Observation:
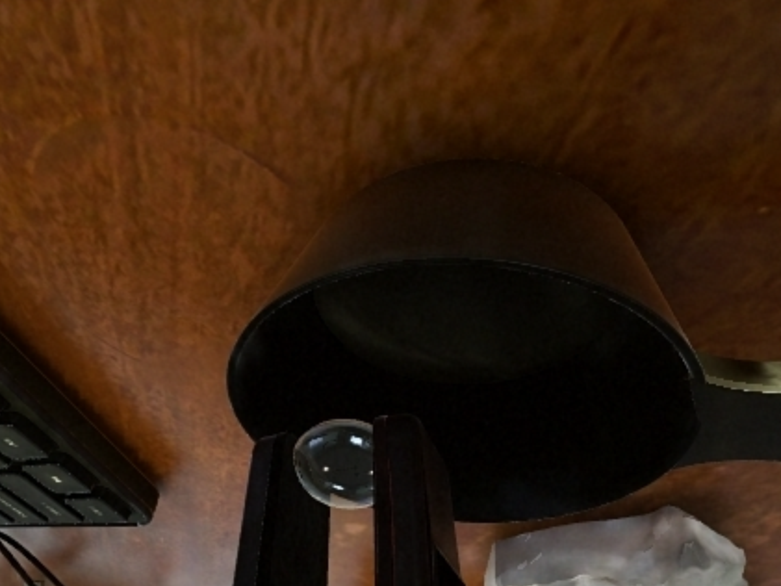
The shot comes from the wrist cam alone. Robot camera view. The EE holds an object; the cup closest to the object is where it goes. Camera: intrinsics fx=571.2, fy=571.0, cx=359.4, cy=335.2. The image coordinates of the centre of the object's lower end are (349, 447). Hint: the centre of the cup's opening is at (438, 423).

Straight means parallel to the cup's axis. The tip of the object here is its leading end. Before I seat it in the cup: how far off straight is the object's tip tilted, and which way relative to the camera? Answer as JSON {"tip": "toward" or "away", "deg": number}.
{"tip": "away", "deg": 10}
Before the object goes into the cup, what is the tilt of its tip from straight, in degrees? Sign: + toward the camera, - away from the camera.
-10°
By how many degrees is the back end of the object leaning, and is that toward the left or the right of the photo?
6°, toward the right.
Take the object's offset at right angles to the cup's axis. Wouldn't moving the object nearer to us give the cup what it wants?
No
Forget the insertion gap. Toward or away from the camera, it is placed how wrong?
Too much toward the camera
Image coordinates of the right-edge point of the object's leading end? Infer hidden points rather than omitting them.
(398, 454)
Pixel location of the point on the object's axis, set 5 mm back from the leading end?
(346, 471)
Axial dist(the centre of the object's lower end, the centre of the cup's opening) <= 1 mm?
no
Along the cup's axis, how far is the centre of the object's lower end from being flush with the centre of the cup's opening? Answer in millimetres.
11 mm
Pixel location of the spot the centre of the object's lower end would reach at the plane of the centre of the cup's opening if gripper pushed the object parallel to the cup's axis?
(362, 395)
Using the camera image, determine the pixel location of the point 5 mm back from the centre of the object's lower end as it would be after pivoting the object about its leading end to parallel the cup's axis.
(343, 474)
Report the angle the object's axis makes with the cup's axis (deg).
11 degrees
